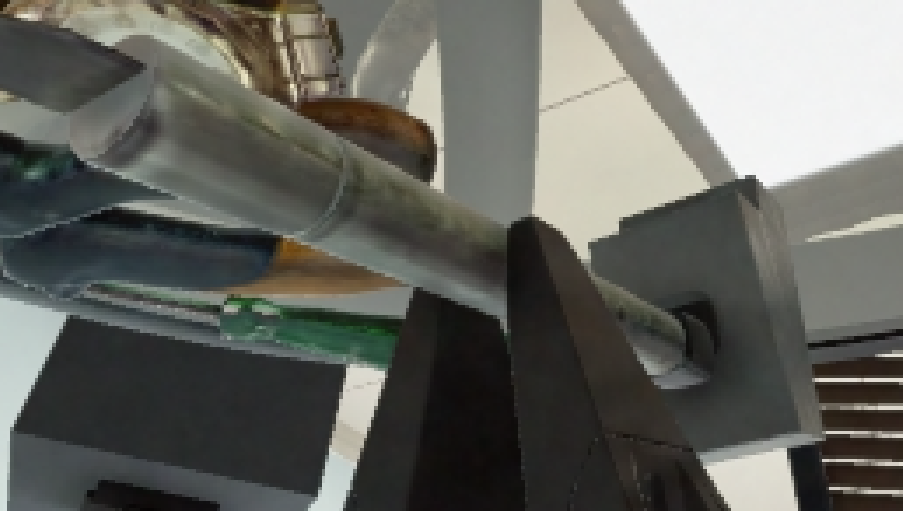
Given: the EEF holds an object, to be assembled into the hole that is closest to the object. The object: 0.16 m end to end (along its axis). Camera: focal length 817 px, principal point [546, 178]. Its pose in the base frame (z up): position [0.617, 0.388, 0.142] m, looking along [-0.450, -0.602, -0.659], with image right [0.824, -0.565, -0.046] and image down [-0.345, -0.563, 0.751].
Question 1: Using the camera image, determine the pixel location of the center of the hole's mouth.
[680, 329]
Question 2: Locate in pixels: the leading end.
[683, 355]
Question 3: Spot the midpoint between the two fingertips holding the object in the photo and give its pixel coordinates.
[493, 243]
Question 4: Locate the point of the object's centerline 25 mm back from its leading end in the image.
[633, 332]
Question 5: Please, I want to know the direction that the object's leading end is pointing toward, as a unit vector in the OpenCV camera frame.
[0.52, 0.34, 0.78]
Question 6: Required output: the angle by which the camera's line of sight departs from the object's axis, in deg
24.3
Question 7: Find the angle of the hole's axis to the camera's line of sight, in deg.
24.5
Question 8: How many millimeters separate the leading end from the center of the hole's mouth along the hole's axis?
2.4 mm
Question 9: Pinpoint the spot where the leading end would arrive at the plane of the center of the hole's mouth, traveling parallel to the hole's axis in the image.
[687, 356]
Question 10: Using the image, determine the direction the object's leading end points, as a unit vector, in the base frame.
[-0.05, -0.96, -0.28]
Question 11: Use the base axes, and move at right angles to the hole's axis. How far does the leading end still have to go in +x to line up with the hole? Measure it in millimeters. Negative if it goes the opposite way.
-0.5
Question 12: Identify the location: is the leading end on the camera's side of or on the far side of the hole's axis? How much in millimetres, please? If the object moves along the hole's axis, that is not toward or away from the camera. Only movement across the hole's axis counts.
4.1 mm to the camera's side
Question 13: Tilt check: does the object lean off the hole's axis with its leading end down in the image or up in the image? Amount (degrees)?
1.0 degrees down
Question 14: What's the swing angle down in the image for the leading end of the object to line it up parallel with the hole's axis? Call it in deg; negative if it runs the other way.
-1.0
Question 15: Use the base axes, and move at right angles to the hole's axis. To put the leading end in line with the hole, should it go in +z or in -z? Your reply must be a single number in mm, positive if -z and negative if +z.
6.0
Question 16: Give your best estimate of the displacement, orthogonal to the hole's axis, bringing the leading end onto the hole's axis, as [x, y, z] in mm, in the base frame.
[-0.5, 1.9, -6.0]
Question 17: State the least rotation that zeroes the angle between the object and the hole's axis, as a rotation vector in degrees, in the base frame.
[1, 0, 0]
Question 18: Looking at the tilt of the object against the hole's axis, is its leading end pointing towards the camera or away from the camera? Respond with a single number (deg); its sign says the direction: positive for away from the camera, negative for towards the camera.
-0.6
